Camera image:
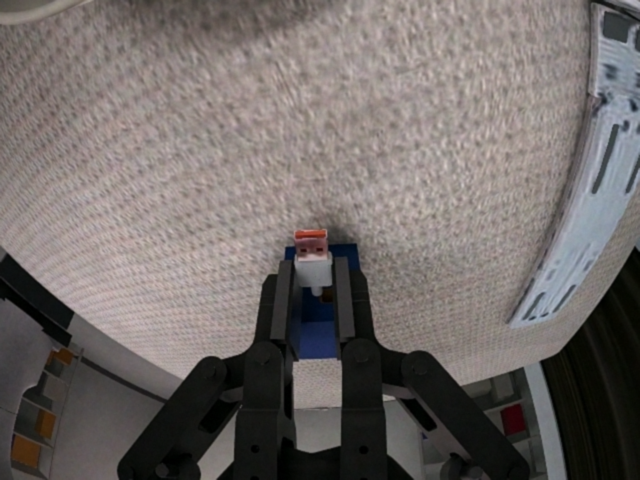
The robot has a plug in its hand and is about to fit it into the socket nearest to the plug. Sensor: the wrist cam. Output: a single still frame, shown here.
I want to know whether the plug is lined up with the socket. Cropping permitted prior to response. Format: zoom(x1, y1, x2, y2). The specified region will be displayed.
zoom(250, 200, 390, 340)
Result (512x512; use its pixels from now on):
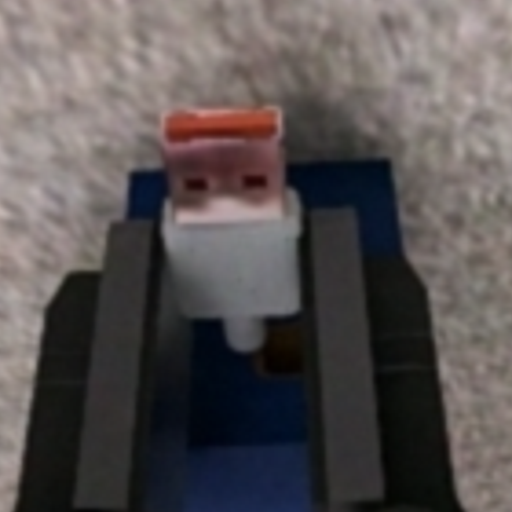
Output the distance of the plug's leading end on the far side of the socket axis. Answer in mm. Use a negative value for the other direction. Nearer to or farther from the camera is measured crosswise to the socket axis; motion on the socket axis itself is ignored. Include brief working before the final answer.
Leading end at (246, 336), socket at (319, 349)
Gap along the axis ≈ 6.6 mm
Pushed straight in, it lands at (249, 365)
Its miss has a component of 12.7 px to the near side
Scale that way ≈ 6.38 px/mm
Offset = 12.7 / 6.38 = 2.0 mm
Final answer: -2.0
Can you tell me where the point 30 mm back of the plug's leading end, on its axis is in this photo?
(226, 172)
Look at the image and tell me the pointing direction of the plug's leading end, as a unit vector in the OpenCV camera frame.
[0.06, 0.70, 0.71]
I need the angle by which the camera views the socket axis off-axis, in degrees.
34°
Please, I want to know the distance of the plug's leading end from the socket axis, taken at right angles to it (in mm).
9.5 mm
